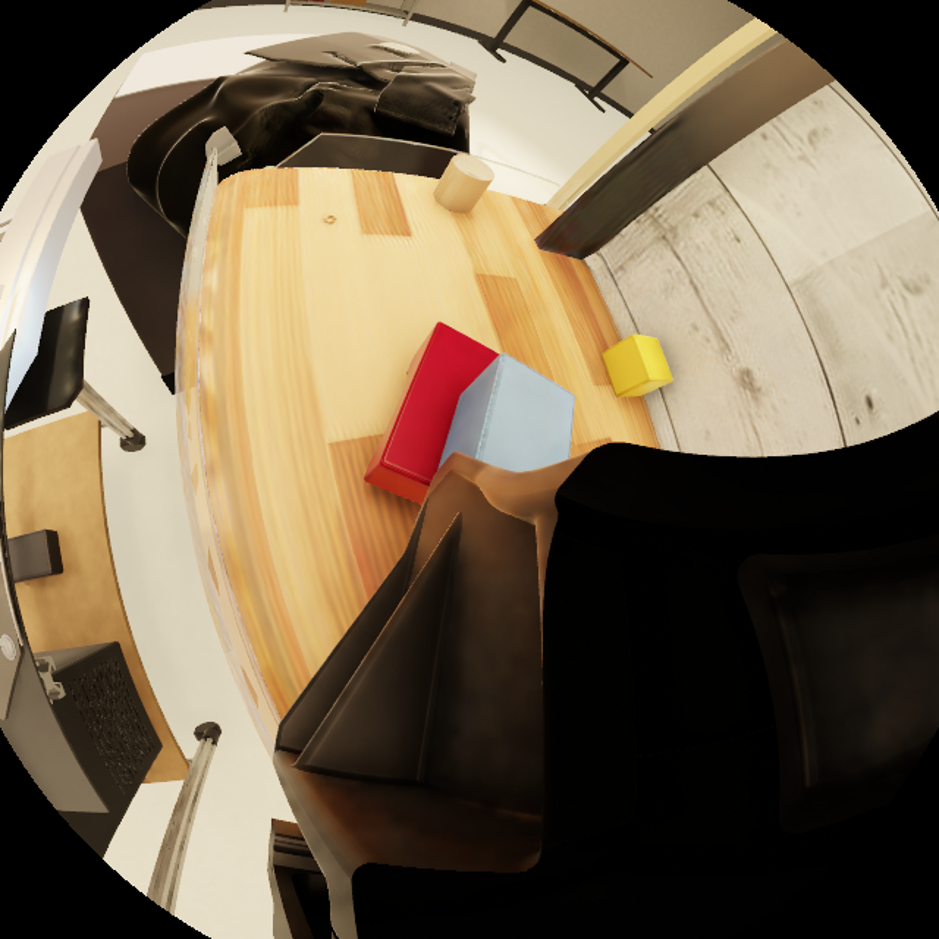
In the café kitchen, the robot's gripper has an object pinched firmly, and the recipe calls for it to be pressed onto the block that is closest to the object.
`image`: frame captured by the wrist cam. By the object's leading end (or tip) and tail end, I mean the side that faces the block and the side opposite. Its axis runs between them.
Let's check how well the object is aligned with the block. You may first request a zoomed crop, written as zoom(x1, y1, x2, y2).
zoom(190, 210, 770, 790)
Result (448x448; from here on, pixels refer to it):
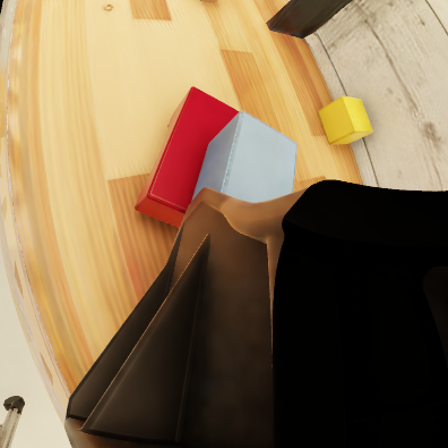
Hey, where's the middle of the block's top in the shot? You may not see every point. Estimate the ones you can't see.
[201, 147]
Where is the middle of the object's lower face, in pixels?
[220, 215]
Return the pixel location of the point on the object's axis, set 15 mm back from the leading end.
[240, 205]
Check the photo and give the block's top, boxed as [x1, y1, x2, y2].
[145, 83, 244, 224]
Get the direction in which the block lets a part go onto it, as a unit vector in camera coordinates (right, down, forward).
[-0.44, 0.21, 0.87]
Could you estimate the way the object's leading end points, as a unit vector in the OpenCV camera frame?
[-0.47, 0.30, 0.83]
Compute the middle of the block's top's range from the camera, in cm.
12.6 cm
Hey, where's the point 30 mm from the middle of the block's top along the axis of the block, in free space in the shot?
[235, 116]
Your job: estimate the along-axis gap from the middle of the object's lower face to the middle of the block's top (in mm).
4.5
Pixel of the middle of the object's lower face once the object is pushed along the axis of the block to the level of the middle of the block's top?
[215, 217]
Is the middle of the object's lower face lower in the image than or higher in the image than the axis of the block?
lower
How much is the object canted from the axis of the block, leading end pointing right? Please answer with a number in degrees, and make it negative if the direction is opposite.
-1.4
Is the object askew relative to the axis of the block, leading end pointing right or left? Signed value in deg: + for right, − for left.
-1.4
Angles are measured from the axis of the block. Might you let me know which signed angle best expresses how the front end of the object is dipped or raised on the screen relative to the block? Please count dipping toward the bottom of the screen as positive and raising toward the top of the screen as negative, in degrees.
+5.3°
